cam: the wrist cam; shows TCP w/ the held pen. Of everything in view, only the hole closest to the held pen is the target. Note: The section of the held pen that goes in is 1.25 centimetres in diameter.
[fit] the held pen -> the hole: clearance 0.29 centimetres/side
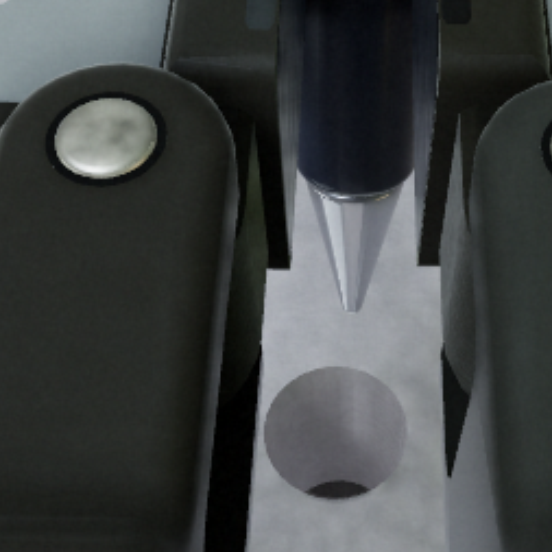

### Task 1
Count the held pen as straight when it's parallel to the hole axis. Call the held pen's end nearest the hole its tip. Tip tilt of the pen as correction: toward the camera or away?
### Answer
As correction, the tip should be tilted 16° away from the camera.
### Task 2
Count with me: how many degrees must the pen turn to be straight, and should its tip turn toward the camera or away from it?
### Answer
16 degrees, away from the camera.
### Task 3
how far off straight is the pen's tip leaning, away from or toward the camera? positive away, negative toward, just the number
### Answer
-16°
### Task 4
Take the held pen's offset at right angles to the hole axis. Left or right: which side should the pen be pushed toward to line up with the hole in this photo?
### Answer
left
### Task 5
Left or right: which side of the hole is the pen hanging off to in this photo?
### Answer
right
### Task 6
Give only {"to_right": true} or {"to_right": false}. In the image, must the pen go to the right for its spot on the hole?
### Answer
{"to_right": false}
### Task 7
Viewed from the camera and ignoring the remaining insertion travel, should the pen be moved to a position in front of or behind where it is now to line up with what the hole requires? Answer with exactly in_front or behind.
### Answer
in_front
